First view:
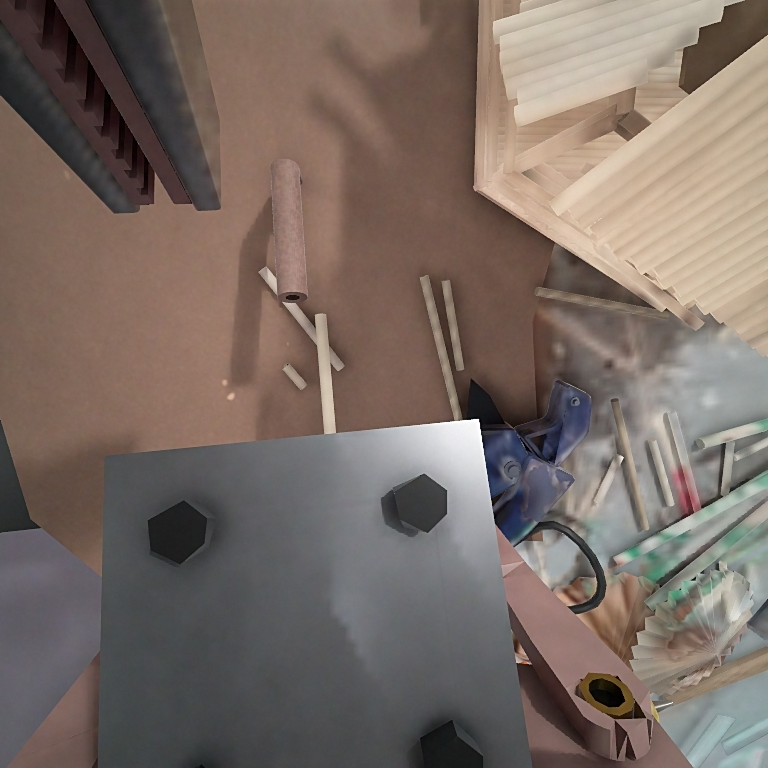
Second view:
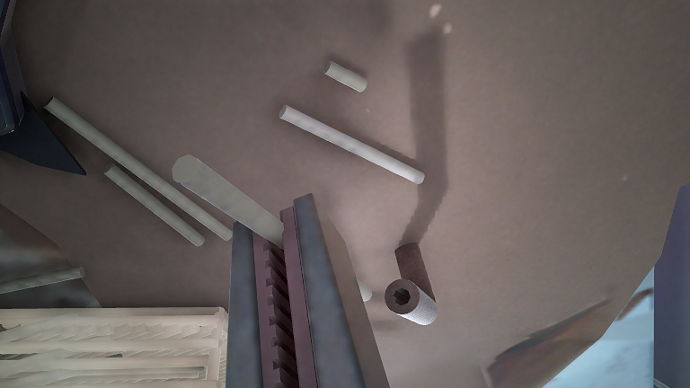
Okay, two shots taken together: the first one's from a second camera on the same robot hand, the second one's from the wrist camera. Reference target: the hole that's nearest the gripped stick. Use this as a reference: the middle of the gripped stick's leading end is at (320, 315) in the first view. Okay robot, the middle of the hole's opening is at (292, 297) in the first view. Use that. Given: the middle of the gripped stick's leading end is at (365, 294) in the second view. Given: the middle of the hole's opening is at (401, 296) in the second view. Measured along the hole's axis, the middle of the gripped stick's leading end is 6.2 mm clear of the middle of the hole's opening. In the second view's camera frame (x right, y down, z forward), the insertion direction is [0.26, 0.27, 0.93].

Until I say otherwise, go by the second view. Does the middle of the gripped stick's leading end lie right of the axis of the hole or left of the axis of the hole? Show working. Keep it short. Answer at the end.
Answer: Leading end at (365, 294), hole at (401, 296)
Gap along the axis ≈ 6.2 mm
Pushed straight in, it lands at (369, 296)
Its miss has a component of 32.3 px left
Scale that way ≈ 3.15 px/mm
Offset = 32.3 / 3.15 = 10.3 mm
Answer: Left
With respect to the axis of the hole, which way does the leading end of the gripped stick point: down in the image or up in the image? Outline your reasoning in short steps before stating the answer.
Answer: Leading end at (365, 294)
50 mm back along its center line: (309, 255)
If it were straight, that would be at (315, 270)
The difference has a component of 15.1 px up in the image
At about 4.41 px/mm, that's 15.1 / 4.41 = 3.4 mm
Its rear end leans asin(3.4 / 50) = 4° that way, so its leading end points down in the image
Answer: Down
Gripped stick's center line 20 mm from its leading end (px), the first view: (324, 367)
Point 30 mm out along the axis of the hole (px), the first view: (297, 376)
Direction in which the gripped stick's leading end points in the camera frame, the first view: [-0.09, -0.99, 0.11]
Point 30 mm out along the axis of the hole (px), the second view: (383, 284)
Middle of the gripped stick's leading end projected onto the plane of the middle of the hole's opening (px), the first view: (319, 299)
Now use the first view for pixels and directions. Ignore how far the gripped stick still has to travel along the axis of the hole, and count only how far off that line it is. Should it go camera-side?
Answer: Yes.
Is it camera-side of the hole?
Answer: No.
